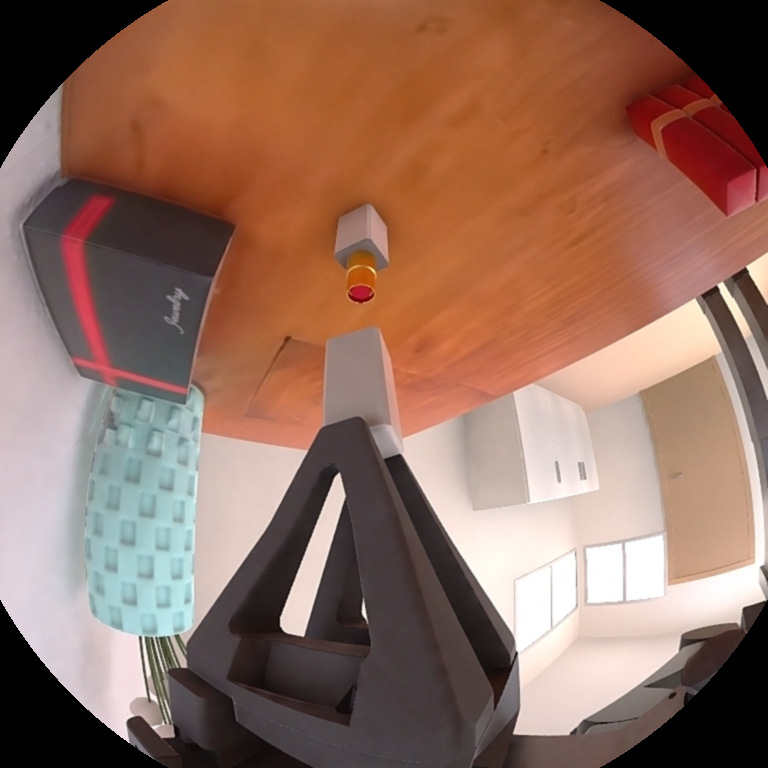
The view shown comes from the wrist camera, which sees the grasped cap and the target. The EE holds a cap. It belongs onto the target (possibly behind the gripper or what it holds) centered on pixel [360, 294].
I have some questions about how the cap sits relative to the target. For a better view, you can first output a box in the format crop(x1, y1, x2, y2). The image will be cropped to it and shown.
crop(240, 240, 470, 470)
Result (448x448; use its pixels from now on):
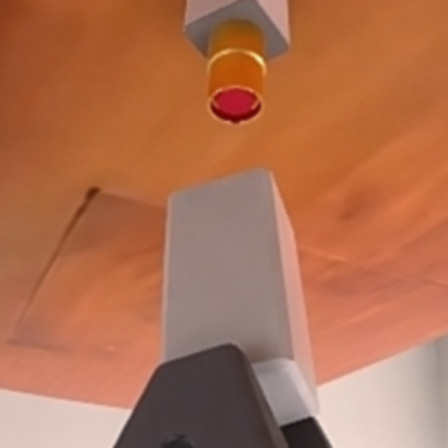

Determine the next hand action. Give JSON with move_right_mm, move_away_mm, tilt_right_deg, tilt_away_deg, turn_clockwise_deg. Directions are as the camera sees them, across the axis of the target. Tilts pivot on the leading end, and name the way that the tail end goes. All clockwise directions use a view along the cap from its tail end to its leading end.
{"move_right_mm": 0.2, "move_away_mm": 0.0, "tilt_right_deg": -3, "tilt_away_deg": 15, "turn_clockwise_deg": 0}

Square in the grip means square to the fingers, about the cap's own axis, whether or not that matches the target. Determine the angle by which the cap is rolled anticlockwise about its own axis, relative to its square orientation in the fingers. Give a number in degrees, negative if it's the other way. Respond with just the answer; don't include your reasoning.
-13

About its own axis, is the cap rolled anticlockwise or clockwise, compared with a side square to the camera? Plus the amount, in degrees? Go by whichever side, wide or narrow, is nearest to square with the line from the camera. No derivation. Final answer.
16° anticlockwise
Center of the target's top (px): [235, 105]
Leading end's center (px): [232, 217]
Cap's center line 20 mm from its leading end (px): [237, 293]
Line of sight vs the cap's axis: 44°
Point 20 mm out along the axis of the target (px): [234, 174]
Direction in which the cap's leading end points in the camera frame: [-0.09, -0.77, 0.64]
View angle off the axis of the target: 48°
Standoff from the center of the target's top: 31 mm
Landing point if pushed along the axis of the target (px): [234, 105]
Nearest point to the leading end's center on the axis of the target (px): [233, 217]
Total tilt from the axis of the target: 15°
